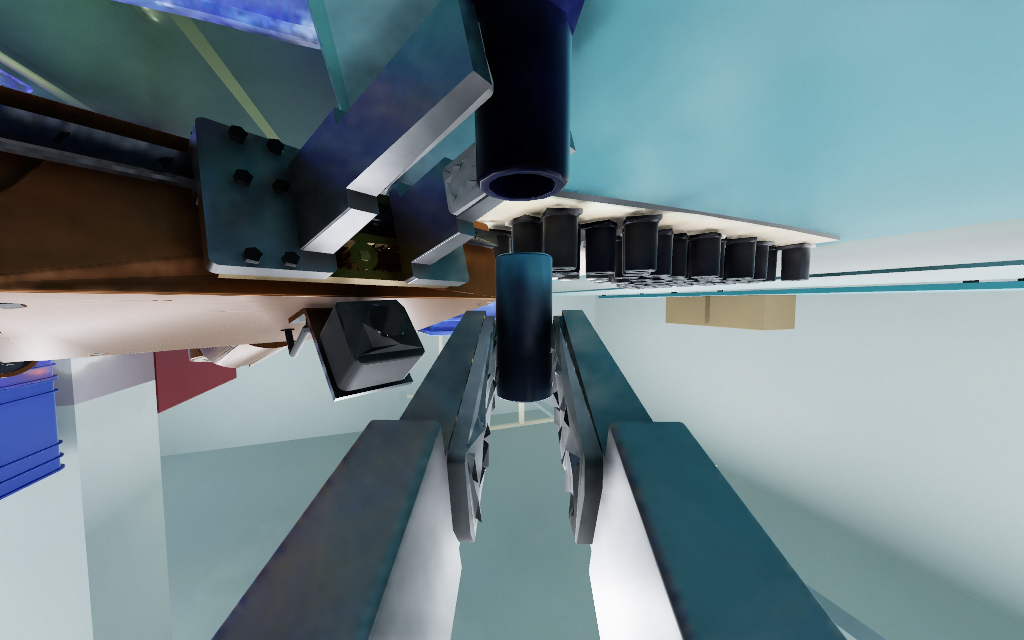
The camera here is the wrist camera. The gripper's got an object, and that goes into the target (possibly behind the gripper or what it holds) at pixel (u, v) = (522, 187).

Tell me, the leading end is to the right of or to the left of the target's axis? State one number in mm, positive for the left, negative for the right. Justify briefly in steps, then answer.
Leading end at (523, 256), target at (522, 187)
Gap along the axis ≈ 13.7 mm
Pushed straight in, it lands at (523, 193)
Its miss has a component of 1.6 px to the right
Scale that way ≈ 4.69 px/mm
Offset = 1.6 / 4.69 = 0.3 mm
So: -0.3
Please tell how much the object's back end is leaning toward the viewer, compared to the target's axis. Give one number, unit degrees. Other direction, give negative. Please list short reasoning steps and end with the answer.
If it were straight, the object would be seen about 82° from end-on
It's seen about 81° from end-on
Its back end leans 82 - 81 = 1° toward the viewer, so its leading end points away from the viewer
So: 1
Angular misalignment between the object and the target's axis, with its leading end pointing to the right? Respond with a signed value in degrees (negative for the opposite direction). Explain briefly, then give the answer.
Leading end at (523, 256)
30 mm back along its center line: (524, 390)
If it were straight, that would be at (523, 390)
The difference has a component of 0.3 px to the right
At about 4.43 px/mm, that's 0.3 / 4.43 = 0.1 mm
Its back end leans asin(0.1 / 30) = 0° that way
So: 0
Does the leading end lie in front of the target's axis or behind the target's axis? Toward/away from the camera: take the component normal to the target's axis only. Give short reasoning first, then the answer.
Leading end at (523, 256), target at (522, 187)
Gap along the axis ≈ 13.7 mm
Pushed straight in, it lands at (523, 193)
Its miss has a component of 5.7 px away from the viewer
Scale that way ≈ 1.66 px/mm
Offset = 5.7 / 1.66 = 3.4 mm
So: Behind
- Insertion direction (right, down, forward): [0.00, -1.00, -0.06]
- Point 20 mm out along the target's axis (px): (522, 284)
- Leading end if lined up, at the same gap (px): (522, 254)
